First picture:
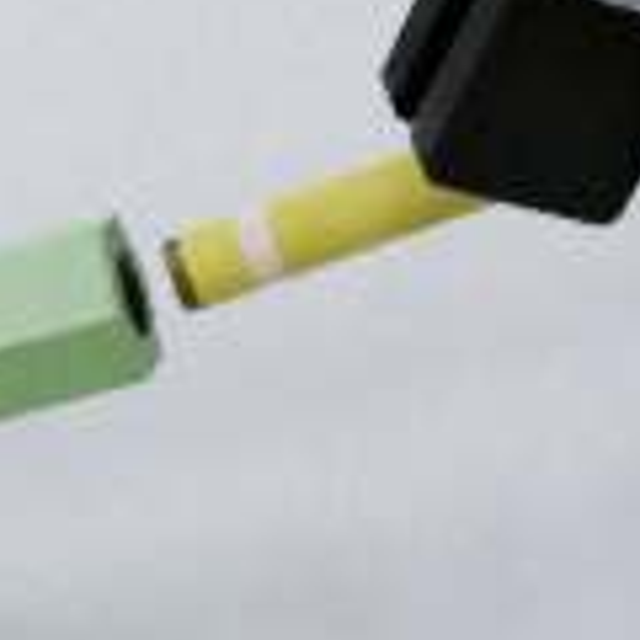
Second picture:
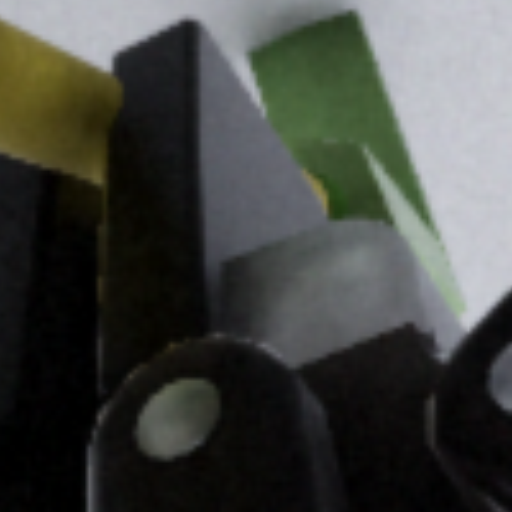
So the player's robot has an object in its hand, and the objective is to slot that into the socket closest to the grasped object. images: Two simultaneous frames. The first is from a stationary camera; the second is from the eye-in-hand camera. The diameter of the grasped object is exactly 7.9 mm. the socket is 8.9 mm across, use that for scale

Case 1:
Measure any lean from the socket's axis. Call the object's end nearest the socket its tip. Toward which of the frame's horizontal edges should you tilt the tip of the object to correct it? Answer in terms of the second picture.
Toward the bottom edge

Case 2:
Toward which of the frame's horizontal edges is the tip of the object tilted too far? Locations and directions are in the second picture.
Toward the top edge

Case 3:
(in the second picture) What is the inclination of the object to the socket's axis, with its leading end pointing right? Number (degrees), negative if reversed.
7

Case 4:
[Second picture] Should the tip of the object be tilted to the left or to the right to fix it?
The tip should be tilted to the left.

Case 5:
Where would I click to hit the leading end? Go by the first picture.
[173, 279]

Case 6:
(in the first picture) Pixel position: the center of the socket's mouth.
[133, 294]

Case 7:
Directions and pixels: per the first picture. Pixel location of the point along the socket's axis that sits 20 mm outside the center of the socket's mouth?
[329, 240]

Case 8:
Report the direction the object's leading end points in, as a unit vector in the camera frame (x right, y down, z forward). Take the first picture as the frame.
[-0.94, 0.34, -0.04]

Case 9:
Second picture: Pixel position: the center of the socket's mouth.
[303, 217]

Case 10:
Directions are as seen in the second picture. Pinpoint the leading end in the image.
[293, 212]

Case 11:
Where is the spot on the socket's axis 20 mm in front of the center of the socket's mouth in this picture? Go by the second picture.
[255, 173]

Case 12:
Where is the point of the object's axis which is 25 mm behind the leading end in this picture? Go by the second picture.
[191, 169]

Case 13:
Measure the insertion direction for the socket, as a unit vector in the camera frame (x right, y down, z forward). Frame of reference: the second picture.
[0.35, 0.20, 0.92]

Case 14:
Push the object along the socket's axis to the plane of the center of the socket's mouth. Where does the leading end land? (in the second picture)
[302, 220]

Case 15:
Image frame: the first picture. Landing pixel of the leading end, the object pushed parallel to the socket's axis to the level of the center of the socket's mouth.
[131, 290]
